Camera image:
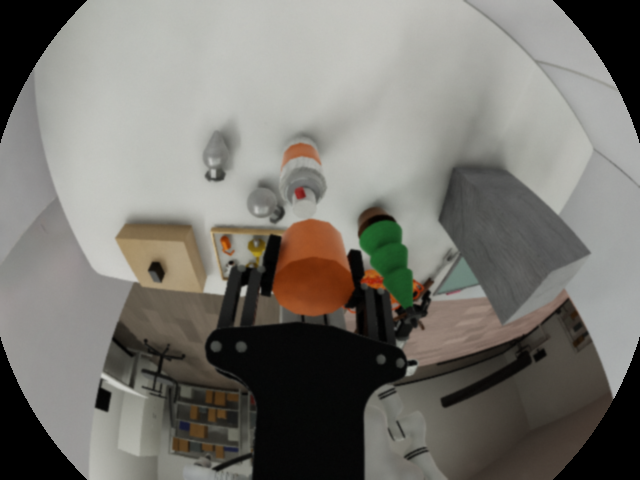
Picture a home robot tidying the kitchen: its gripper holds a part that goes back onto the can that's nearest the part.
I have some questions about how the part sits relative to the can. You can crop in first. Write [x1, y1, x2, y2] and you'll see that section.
[220, 170, 380, 330]
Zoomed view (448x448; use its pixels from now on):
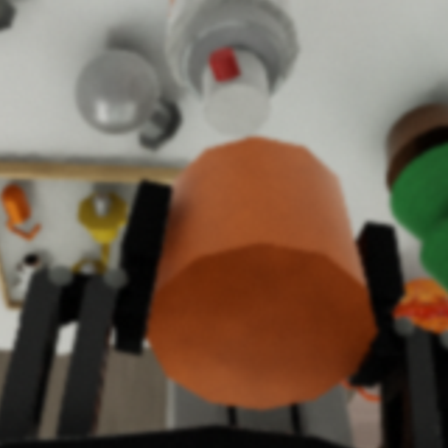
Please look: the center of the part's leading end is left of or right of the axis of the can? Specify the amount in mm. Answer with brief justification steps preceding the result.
Leading end at (256, 218), can at (237, 111)
Gap along the axis ≈ 38.5 mm
Pushed straight on, it lands at (246, 123)
Its miss has a component of 8.1 px right
Scale that way ≈ 3.59 px/mm
Offset = 8.1 / 3.59 = 2.3 mm
Answer: right, 2.3 mm
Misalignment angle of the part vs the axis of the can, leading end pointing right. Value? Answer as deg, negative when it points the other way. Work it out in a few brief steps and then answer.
Leading end at (256, 218)
30 mm back along its center line: (260, 302)
If it were straight, that would be at (267, 320)
The difference has a component of 5.3 px left
At about 5.0 px/mm, that's 5.3 / 5.0 = 1.1 mm
Its rear end leans asin(1.1 / 30) = 2° that way, so its leading end points right
Answer: 2
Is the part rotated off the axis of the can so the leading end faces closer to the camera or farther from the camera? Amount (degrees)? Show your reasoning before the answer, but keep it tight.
If it were straight, the part would be seen about 44° from end-on
It's seen about 34° from end-on
Its rear end leans 44 - 34 = 10° closer to the camera, so its leading end points farther from the camera
Answer: farther, 10 degrees
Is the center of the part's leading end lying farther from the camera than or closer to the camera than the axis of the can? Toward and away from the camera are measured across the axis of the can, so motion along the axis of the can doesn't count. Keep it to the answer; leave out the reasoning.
farther
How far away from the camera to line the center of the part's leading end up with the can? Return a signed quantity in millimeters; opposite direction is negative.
-4.2
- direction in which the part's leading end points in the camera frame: [-0.05, -0.52, 0.85]
